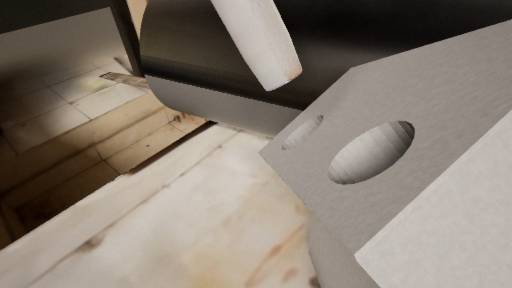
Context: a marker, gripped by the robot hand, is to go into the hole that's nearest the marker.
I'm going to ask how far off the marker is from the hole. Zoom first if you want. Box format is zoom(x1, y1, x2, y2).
zoom(150, 0, 400, 250)
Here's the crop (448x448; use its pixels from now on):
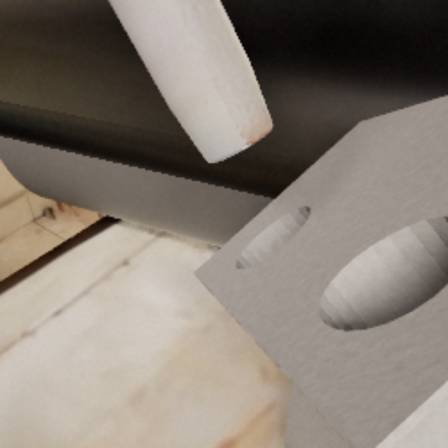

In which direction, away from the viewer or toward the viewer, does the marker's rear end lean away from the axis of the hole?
toward

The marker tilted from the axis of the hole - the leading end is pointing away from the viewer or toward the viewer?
away

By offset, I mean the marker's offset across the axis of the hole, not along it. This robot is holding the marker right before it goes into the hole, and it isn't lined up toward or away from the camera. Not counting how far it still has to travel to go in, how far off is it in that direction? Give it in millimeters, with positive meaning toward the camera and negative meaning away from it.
+7.4 mm

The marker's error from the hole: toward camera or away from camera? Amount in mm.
Toward camera, 7.4 mm.

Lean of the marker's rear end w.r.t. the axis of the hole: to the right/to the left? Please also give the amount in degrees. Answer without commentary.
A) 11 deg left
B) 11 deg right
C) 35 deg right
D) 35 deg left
B

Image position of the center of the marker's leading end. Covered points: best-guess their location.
[240, 148]

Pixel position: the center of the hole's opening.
[271, 238]

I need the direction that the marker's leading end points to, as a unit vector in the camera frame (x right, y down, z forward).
[0.50, 0.82, 0.27]

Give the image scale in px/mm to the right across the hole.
5.2

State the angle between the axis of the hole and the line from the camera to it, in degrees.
75 deg

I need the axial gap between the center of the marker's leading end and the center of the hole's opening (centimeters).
1.76 cm

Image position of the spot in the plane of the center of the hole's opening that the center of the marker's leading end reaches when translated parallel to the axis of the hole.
[304, 225]
